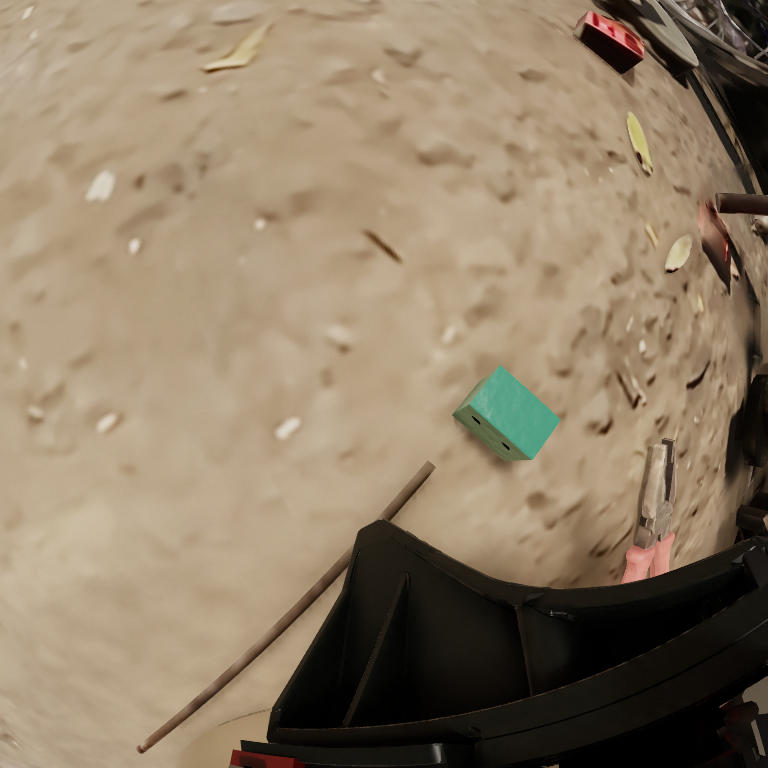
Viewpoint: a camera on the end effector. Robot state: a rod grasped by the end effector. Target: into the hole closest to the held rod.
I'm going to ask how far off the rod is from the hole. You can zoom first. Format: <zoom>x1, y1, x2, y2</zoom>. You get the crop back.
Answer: <zoom>330, 360, 510, 540</zoom>
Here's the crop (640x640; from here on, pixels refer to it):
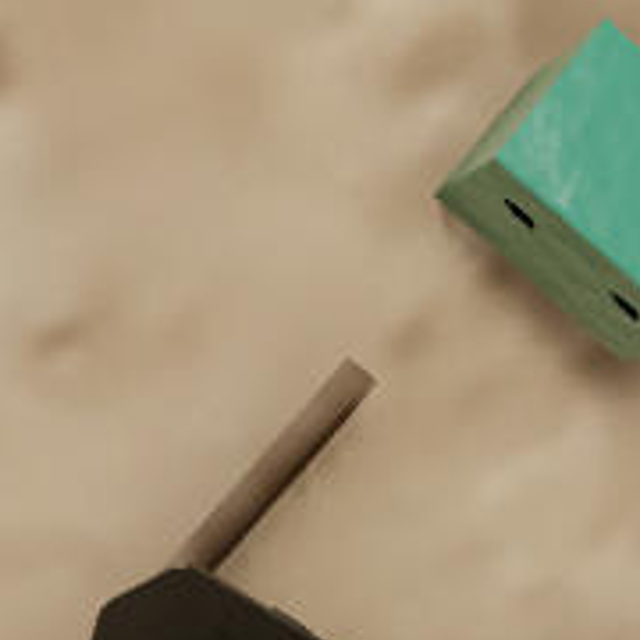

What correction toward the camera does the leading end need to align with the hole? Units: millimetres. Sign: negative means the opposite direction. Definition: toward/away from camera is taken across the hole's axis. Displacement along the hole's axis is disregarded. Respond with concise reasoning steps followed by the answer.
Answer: Leading end at [365, 373], hole at [518, 212]
Gap along the axis ≈ 23.6 mm
Pushed straight in, it lands at [506, 202]
Its miss has a component of 0.1 px away from the camera
Scale that way ≈ 2.37 px/mm
Offset = 0.1 / 2.37 = 0.0 mm
So: 0.0
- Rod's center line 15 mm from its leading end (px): [270, 482]
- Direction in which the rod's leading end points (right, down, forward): [0.66, -0.70, 0.25]
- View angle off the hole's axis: 75°
